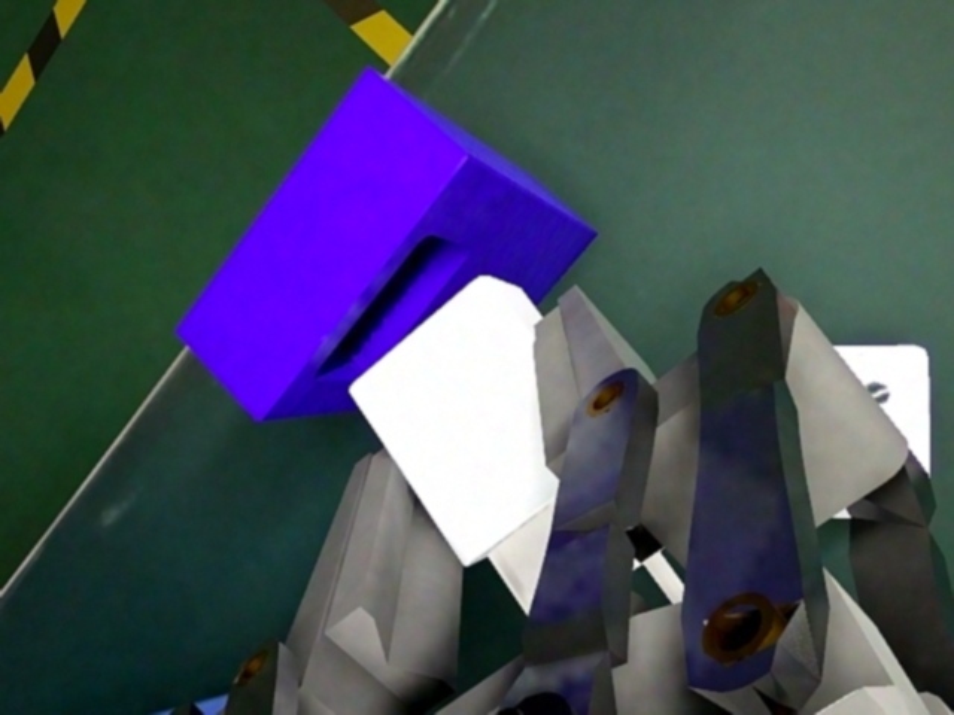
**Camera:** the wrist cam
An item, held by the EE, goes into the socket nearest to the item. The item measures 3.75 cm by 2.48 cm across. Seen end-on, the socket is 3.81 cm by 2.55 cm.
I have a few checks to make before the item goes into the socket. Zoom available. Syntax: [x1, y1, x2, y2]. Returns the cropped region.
[220, 90, 690, 560]
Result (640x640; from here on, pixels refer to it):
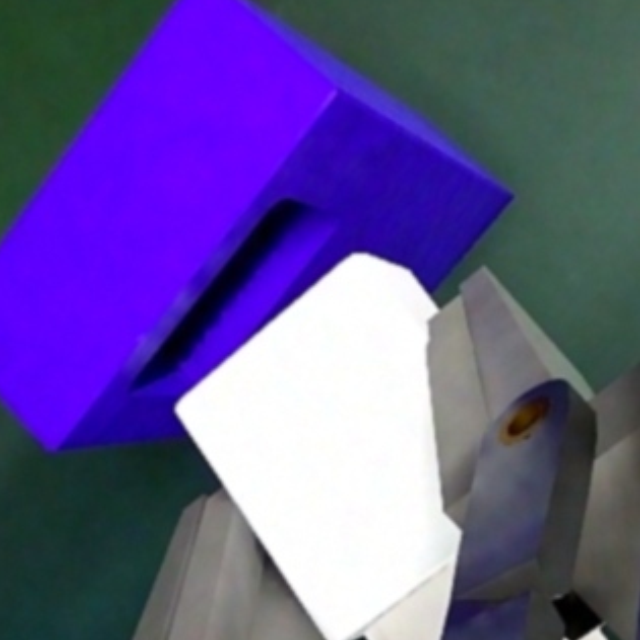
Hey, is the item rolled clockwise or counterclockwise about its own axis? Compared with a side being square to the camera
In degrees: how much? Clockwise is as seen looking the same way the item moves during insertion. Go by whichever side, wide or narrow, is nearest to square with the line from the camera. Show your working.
Across its leading end, its midline runs from (205, 410) to (385, 258)
Square to the camera, that would run from (192, 406) to (393, 266)
So it's rolled about 17° counterclockwise
Final answer: 17 deg counterclockwise
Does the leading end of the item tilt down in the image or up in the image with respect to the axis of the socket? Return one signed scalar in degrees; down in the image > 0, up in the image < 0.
-10
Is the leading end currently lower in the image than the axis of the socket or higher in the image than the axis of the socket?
higher
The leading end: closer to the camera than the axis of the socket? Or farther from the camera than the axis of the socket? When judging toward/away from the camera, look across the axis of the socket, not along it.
farther
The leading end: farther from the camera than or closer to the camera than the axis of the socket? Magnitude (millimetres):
2.6 mm farther
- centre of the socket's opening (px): (237, 303)
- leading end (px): (292, 336)
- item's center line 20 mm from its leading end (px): (367, 441)
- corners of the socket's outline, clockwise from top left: (280, 195), (345, 217), (201, 393), (120, 396)
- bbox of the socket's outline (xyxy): [120, 195, 345, 396]
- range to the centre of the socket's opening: 18.1 cm
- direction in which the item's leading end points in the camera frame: [-0.56, -0.79, 0.25]
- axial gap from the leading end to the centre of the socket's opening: 9.2 mm
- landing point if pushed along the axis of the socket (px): (252, 296)
